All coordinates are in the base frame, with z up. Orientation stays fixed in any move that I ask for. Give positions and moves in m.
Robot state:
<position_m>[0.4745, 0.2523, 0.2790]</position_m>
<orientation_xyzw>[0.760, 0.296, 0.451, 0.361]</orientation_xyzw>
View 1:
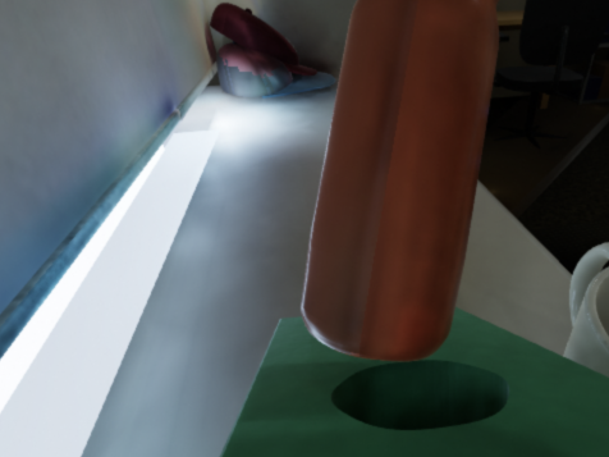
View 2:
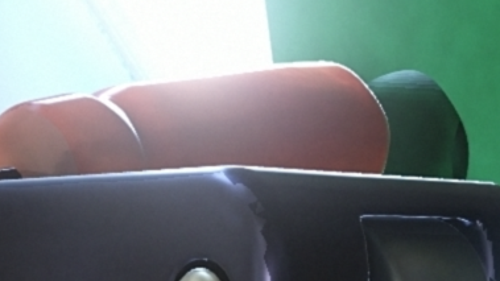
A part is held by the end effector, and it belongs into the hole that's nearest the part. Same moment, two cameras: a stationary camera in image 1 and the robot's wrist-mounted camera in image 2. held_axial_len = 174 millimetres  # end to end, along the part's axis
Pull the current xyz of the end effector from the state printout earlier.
[0.4745, 0.2523, 0.2790]
